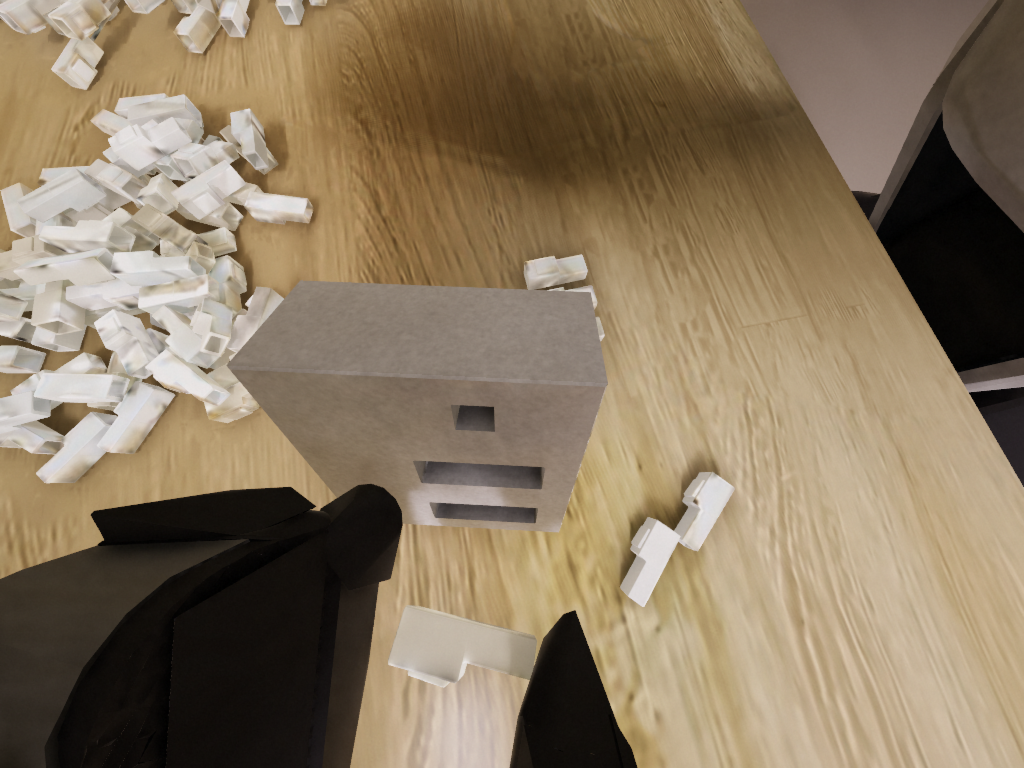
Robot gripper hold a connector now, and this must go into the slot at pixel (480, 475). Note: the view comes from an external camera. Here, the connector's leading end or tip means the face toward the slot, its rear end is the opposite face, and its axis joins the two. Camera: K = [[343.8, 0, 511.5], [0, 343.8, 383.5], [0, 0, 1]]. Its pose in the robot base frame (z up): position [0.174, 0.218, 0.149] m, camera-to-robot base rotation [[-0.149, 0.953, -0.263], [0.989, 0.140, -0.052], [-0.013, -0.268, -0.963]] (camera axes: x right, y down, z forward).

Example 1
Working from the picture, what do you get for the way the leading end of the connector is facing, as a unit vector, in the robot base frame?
[-0.95, 0.06, -0.30]

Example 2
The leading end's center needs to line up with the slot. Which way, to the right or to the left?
Left

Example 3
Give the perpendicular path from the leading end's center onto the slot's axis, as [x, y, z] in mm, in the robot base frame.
[-6.9, -0.9, 13.6]

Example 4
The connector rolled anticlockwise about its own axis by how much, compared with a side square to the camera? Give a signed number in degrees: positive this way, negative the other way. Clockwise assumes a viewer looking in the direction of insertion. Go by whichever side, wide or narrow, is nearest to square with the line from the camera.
6

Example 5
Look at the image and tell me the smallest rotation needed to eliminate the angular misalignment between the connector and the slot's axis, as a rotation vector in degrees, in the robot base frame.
[-3, -10, 8]

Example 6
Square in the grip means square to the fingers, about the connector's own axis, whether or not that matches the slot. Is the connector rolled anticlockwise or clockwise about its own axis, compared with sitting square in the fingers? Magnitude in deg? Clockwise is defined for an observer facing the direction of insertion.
1° clockwise

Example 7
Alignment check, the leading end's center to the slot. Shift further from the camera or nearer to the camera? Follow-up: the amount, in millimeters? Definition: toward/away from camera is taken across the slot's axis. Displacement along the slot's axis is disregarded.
15.2 mm nearer

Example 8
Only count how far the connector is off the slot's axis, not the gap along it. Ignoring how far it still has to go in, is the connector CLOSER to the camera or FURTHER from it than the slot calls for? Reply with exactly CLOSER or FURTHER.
FURTHER

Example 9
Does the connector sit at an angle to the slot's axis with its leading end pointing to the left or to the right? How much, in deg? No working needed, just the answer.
8° right

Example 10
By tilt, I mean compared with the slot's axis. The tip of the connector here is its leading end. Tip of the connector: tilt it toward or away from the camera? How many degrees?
Away, 10°

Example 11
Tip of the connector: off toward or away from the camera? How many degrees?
Toward, 10°

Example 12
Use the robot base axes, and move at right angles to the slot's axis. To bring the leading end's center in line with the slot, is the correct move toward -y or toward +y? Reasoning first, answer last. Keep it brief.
Move to the right ≈ -1.7 mm, along [-0.05, 0.99, -0.09]
Move further from the camera ≈ -15.2 mm, along [0.46, -0.06, -0.89]
y: -1.7 × 0.99 + -15.2 × -0.06 = -0.8 mm
Answer: -y
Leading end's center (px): [472, 620]
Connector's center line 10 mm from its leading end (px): [457, 685]
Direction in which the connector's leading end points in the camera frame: [0.20, -0.82, 0.54]
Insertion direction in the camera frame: [0.05, -0.74, 0.67]
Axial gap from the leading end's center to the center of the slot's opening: 23.3 mm
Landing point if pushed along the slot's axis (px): [484, 505]
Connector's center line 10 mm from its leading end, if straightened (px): [465, 688]
